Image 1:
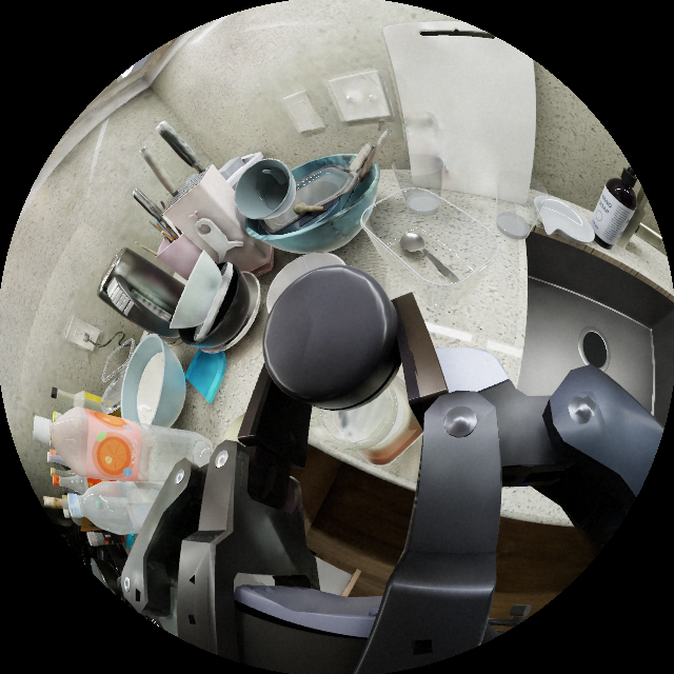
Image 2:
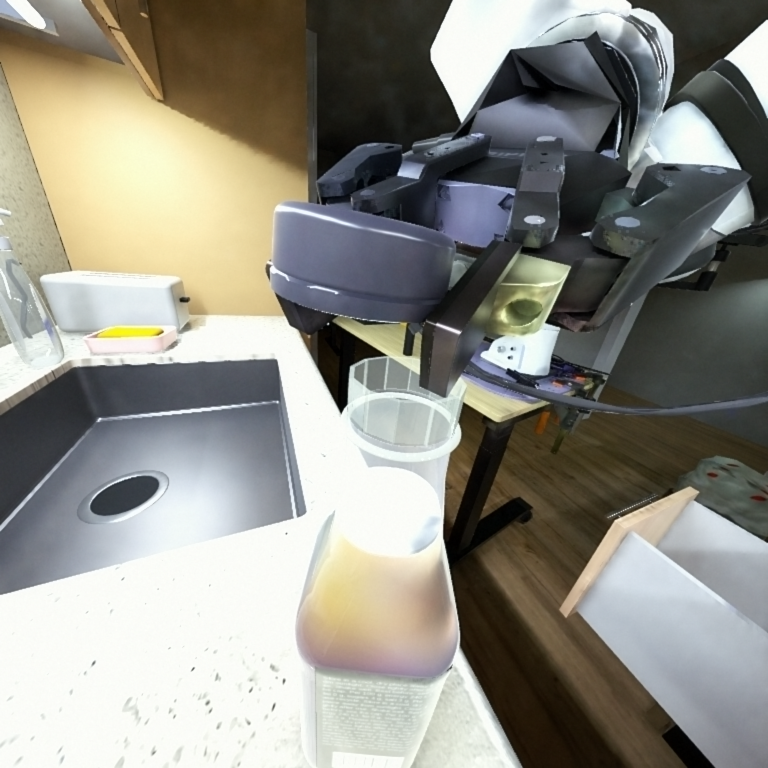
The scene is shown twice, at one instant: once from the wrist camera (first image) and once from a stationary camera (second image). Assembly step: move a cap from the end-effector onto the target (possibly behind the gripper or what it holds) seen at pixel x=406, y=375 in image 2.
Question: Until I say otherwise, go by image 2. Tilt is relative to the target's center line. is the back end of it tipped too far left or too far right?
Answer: right

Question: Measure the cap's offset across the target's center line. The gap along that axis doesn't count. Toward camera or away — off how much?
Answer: 7.5 mm toward the camera.

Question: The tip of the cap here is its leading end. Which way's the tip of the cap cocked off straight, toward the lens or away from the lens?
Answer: Away

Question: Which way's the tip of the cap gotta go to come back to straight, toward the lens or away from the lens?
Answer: Toward

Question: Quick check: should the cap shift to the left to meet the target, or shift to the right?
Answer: It should shift to the right.
